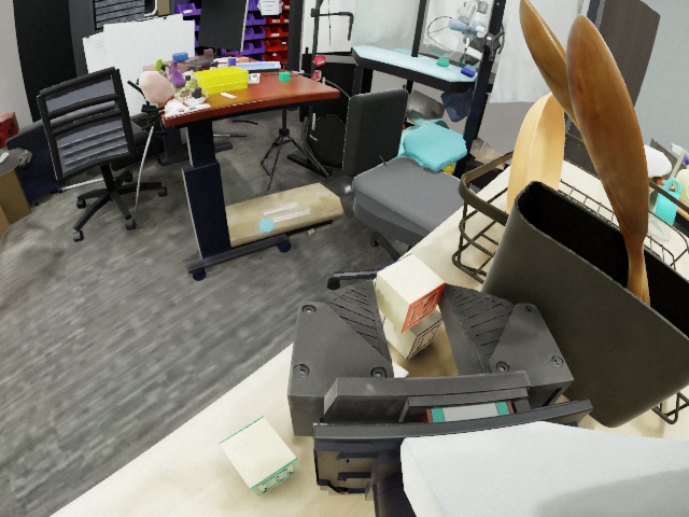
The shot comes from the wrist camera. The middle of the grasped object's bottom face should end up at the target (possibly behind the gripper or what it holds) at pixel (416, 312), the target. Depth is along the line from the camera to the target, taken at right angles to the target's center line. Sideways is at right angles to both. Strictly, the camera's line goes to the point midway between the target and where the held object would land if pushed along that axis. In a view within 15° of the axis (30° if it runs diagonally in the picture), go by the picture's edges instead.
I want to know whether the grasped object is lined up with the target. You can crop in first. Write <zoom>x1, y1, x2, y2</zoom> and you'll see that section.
<zoom>320, 240, 500, 420</zoom>
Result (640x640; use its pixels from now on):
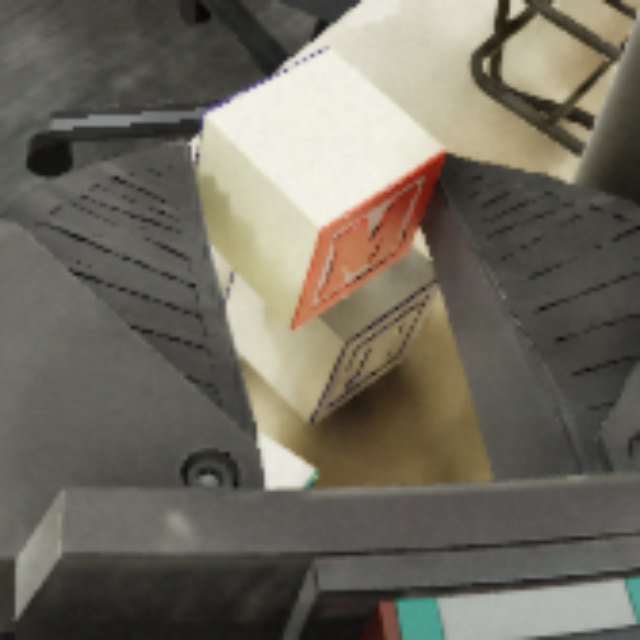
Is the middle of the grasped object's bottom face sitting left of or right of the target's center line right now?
left
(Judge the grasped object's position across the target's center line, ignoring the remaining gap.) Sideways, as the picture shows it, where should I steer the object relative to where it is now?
Further right
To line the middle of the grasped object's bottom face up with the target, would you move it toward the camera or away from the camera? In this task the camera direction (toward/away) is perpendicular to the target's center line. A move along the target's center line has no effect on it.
away
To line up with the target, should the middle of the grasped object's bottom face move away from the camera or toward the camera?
away
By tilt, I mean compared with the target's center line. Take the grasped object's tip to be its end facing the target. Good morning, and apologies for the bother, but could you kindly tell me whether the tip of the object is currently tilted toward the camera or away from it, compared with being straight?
Away
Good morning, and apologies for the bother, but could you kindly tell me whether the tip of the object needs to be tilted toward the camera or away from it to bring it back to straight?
Toward
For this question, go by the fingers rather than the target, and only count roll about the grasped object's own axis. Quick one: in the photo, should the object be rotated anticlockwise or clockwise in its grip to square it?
It should be rotated clockwise in its grip.
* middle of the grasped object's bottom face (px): [297, 237]
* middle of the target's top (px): [345, 258]
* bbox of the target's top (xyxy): [239, 180, 447, 345]
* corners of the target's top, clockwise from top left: [239, 240], [342, 180], [447, 274], [347, 345]
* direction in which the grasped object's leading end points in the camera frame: [-0.03, 0.71, 0.71]
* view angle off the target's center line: 42.4°
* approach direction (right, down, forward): [-0.09, 0.74, 0.66]
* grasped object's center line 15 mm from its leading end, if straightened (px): [316, 181]
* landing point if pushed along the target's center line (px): [284, 275]
